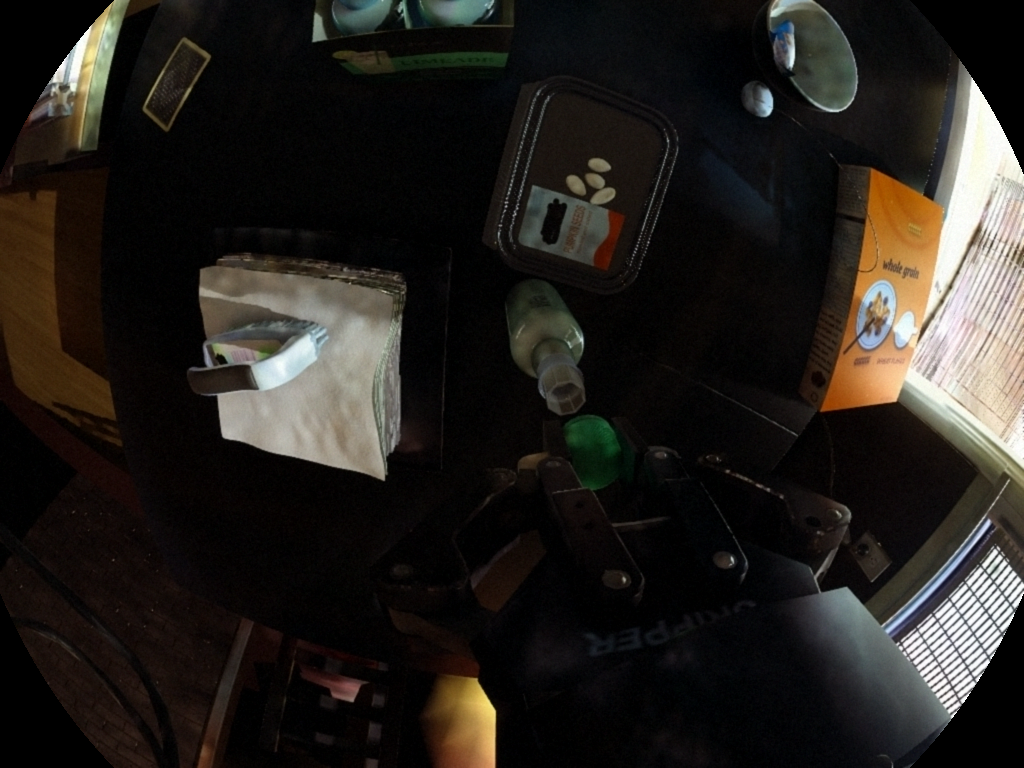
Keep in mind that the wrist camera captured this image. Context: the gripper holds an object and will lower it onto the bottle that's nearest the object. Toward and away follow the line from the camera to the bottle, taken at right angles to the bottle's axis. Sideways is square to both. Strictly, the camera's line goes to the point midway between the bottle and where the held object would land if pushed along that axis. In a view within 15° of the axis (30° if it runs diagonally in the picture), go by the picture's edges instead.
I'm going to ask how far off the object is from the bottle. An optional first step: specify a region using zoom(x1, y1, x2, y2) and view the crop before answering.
zoom(490, 380, 650, 540)
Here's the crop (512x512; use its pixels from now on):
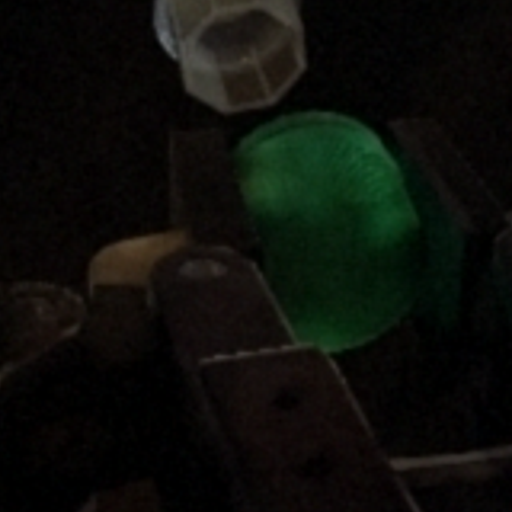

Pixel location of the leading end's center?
(304, 188)

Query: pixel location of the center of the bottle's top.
(244, 58)

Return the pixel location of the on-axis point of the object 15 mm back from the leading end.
(325, 253)

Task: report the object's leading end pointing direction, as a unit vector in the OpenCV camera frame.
[-0.02, -0.44, 0.90]

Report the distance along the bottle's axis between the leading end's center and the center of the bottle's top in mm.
27 mm

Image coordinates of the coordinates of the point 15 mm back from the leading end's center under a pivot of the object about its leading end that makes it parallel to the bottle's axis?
(328, 257)

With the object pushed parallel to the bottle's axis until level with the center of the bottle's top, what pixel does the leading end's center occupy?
(266, 83)

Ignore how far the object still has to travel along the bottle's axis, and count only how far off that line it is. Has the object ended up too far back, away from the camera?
Yes

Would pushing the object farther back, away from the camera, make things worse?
Yes

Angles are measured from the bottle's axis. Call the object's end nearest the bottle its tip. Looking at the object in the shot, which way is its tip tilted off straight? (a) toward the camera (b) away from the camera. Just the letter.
b

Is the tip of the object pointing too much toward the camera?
No

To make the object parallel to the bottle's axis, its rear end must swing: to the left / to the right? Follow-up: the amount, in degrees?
1° right
